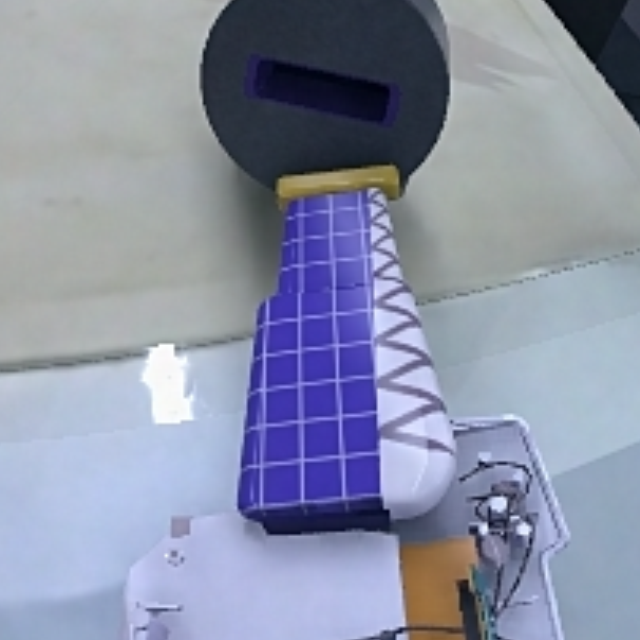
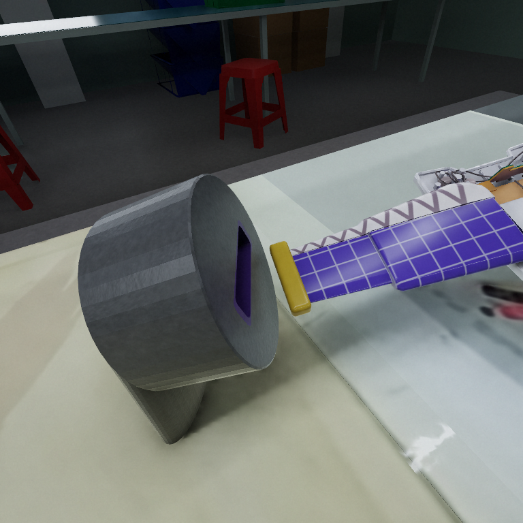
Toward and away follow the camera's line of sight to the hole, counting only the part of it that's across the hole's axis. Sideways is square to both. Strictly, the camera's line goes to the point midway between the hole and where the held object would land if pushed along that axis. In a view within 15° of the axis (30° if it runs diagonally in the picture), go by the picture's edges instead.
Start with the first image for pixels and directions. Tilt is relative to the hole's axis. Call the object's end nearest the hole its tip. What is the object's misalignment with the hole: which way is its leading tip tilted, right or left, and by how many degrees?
Left, 15 degrees
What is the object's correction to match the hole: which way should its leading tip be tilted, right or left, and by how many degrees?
Right, 15 degrees
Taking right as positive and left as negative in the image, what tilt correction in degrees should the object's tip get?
15°
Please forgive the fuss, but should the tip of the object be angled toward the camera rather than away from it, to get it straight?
No
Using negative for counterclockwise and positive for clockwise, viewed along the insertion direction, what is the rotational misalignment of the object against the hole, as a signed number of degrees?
-15°
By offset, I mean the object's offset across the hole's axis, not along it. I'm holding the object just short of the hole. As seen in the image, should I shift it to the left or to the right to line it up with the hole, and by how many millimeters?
To the left, 16.1 mm
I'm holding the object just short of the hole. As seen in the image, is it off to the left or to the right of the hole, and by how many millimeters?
To the right, 16.1 mm
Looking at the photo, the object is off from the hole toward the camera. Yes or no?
No
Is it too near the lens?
No
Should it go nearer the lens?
Yes
